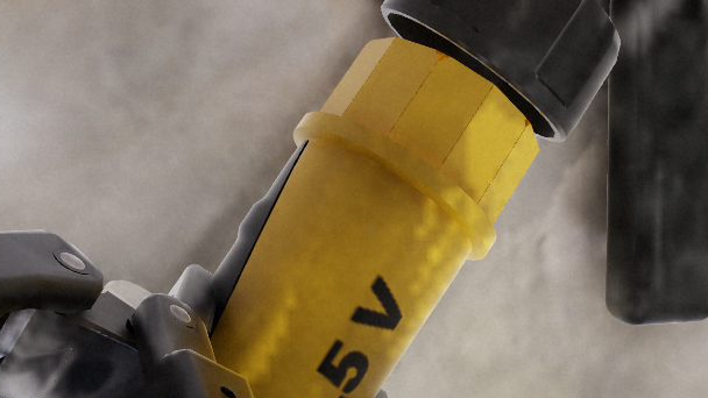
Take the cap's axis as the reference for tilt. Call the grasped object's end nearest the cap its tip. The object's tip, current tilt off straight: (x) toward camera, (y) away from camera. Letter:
y
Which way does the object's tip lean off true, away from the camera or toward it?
Away
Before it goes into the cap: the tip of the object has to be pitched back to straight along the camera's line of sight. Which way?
Toward the lens
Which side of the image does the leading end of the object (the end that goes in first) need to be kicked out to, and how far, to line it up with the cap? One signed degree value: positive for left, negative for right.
-3°
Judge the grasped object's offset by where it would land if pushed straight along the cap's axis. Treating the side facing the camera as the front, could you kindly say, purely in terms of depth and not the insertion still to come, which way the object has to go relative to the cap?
Toward the back
